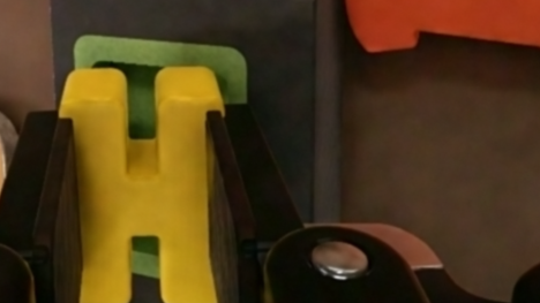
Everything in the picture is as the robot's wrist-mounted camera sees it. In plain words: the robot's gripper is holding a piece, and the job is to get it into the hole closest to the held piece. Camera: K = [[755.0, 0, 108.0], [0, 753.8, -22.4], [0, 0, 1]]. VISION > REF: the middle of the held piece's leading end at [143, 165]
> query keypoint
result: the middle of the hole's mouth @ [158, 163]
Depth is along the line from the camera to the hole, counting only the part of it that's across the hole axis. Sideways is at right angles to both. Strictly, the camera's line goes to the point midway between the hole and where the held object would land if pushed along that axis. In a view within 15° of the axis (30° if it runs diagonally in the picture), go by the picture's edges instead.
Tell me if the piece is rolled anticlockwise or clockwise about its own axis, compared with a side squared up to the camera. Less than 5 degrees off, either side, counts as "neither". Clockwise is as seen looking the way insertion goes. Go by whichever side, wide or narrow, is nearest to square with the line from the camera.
neither

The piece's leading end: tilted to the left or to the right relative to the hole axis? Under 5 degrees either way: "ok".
Left

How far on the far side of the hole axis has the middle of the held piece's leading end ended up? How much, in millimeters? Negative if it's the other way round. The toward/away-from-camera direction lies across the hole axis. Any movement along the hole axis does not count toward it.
-1.5

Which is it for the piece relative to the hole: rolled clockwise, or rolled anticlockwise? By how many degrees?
1 degree clockwise

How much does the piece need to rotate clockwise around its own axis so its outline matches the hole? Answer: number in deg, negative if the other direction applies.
-1
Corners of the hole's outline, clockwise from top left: [90, 59], [227, 72], [229, 271], [98, 243]
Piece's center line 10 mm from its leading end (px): [143, 198]
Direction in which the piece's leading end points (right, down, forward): [0.03, -0.21, 0.98]
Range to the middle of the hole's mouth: 12.5 cm
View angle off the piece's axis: 26 degrees
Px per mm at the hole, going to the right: 6.4
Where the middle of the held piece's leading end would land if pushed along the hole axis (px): [156, 150]
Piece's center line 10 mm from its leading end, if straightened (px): [116, 194]
